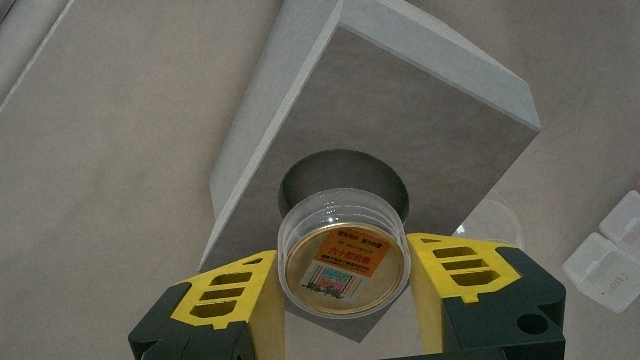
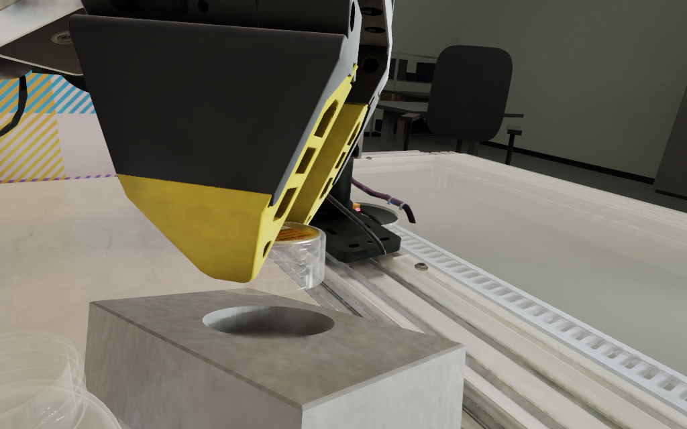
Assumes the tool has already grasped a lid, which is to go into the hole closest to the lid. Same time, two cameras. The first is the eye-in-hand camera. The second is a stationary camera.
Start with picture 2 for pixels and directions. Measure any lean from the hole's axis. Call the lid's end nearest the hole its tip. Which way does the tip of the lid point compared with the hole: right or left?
Right
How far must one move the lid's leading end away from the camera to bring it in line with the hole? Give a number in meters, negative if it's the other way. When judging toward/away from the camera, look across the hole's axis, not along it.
-0.0004
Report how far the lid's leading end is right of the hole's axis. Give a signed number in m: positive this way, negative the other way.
-0.0026
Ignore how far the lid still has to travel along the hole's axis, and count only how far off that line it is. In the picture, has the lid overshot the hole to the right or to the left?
It has overshot to the left.
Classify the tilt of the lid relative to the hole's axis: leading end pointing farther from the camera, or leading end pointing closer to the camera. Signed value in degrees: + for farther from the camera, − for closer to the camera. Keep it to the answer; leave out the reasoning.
10
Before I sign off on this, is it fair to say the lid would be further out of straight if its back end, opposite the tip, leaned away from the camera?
No
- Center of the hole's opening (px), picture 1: (342, 205)
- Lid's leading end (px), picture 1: (340, 240)
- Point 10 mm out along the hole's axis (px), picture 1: (340, 224)
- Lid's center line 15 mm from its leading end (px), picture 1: (345, 272)
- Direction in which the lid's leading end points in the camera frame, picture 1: [-0.06, -0.54, 0.84]
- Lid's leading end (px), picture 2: (265, 274)
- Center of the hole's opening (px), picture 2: (270, 319)
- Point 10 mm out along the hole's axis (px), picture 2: (272, 289)
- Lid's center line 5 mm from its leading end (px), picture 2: (265, 260)
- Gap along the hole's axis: 0.0145 m
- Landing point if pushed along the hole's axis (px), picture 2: (262, 318)
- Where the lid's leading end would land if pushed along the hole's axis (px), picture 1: (344, 211)
